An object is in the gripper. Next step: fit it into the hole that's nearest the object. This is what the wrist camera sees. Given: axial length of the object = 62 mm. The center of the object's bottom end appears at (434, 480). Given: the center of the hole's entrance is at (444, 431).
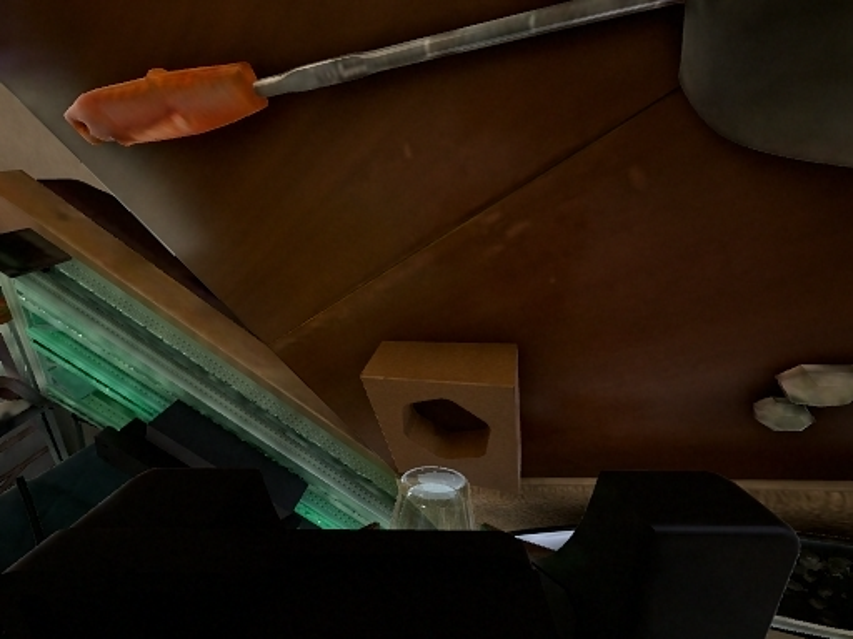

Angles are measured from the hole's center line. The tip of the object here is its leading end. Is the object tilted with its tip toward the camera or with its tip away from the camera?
It's tilted 4° with its tip toward the camera.
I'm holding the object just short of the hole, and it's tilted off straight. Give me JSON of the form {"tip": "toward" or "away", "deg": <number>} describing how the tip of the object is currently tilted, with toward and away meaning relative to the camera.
{"tip": "toward", "deg": 4}
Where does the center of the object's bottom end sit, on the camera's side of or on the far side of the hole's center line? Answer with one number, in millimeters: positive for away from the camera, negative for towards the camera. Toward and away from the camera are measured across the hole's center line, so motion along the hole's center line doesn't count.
34
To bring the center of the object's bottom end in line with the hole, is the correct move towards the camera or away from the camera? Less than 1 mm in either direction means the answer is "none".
towards
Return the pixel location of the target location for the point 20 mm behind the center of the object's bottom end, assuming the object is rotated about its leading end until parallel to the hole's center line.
(424, 521)
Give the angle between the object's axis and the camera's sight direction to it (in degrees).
68 deg
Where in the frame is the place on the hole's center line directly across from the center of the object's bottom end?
(440, 443)
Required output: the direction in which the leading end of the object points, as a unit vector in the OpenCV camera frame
[0.06, -0.64, 0.77]
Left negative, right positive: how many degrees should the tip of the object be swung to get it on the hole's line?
13°
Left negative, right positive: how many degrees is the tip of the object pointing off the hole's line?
-13°
